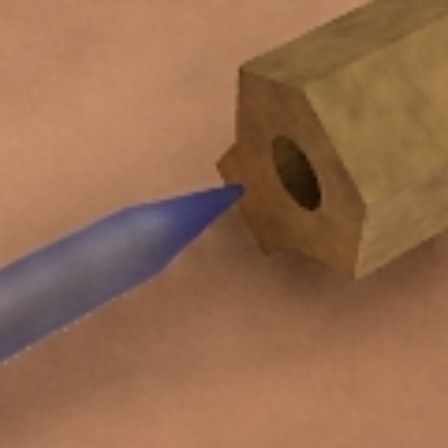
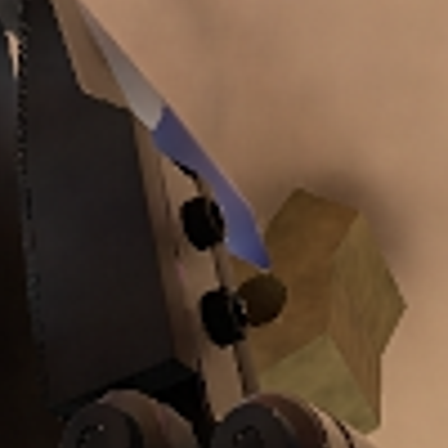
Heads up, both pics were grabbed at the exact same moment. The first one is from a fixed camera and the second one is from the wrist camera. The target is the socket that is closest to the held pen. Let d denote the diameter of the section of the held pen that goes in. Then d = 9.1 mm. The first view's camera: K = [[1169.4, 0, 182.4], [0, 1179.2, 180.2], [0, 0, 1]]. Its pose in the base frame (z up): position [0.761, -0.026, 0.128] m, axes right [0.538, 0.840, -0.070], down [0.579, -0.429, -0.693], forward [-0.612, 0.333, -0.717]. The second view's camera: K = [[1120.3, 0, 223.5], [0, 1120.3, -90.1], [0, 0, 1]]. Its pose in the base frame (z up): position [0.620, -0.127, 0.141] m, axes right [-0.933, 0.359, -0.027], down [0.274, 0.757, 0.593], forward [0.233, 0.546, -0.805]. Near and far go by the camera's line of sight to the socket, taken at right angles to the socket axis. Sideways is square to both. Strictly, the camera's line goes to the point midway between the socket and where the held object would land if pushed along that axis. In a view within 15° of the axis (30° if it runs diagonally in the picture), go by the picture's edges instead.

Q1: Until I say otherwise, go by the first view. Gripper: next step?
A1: Tilt the held pen's rear end 8° away from the camera, pivoting on its leading end. Move the held pen 1 mm down in the image and 4 mm toward the camera. Then slide it straight in.
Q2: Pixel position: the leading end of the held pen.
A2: (241, 188)
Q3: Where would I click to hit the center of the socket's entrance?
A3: (295, 173)
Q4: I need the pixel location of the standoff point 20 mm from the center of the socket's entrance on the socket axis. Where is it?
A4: (159, 245)
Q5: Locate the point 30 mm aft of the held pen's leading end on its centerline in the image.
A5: (39, 295)
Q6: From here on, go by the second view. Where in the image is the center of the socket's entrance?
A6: (259, 300)
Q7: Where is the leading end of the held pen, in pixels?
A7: (267, 266)
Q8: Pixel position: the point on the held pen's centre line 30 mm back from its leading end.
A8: (188, 177)
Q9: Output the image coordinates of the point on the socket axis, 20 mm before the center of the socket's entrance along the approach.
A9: (217, 231)
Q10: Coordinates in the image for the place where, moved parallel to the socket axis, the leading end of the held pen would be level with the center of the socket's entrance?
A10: (278, 285)
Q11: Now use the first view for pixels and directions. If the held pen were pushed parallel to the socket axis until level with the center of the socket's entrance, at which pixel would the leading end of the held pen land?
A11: (278, 168)
